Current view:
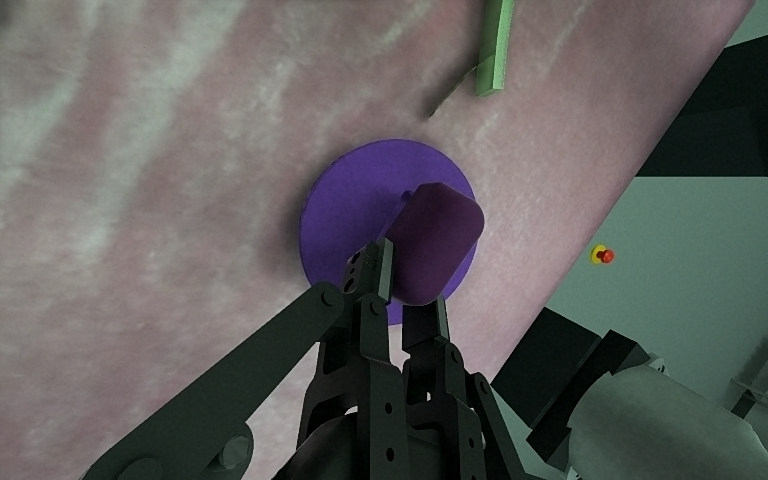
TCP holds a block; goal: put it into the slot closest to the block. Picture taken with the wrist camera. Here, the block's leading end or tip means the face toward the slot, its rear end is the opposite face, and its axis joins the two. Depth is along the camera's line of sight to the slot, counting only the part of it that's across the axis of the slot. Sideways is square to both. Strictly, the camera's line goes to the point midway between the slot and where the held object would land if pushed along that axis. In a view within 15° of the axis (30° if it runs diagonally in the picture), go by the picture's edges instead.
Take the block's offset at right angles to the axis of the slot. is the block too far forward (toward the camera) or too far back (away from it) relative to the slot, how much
too far forward, 7.3 mm
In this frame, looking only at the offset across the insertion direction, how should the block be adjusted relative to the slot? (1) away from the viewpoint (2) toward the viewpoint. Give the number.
1
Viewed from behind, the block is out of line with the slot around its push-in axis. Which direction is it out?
Clockwise
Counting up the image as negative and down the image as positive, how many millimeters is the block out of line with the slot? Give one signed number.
-3.5 mm
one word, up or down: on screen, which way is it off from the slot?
up
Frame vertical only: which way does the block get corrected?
Toward the bottom
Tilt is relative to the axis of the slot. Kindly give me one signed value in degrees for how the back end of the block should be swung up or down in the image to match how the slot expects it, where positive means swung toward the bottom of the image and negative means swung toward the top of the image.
+5°
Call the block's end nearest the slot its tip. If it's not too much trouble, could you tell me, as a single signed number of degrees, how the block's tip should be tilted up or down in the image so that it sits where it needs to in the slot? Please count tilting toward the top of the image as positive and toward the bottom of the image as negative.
+5°
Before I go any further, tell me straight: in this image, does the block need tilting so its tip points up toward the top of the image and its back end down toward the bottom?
Yes
